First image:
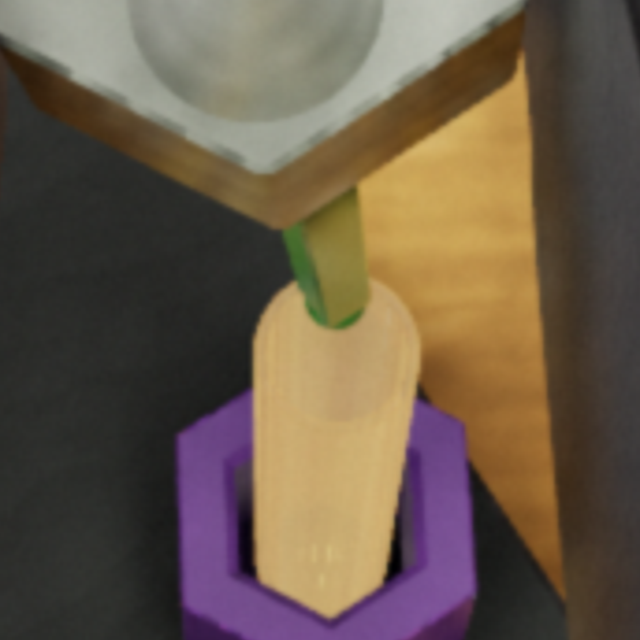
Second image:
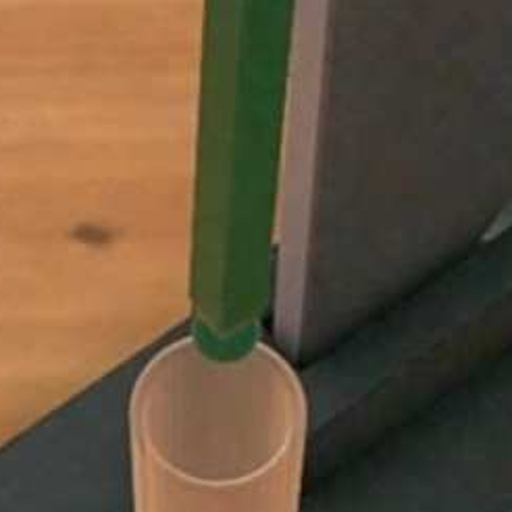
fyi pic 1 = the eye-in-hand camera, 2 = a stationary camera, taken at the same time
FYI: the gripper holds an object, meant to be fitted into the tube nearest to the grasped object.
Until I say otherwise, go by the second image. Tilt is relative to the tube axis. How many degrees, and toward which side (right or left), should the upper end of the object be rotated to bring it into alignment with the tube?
2° to the left
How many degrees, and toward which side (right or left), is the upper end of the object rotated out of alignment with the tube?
2° to the right
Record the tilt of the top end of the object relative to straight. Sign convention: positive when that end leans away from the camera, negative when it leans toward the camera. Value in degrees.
10°
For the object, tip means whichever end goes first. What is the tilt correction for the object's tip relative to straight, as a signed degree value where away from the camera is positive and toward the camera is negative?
+10°
